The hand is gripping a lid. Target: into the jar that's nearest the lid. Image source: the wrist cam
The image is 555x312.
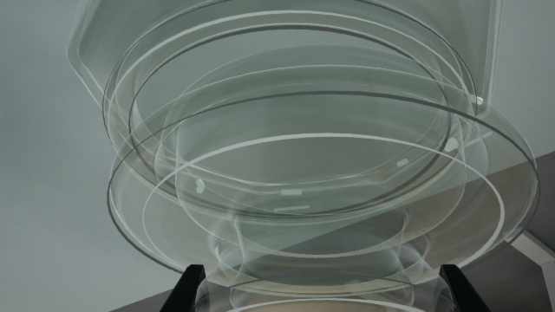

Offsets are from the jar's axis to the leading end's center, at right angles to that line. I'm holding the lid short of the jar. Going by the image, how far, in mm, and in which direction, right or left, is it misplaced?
8 mm, right

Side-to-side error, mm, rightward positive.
8 mm

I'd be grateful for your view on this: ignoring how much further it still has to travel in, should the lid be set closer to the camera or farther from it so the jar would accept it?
farther
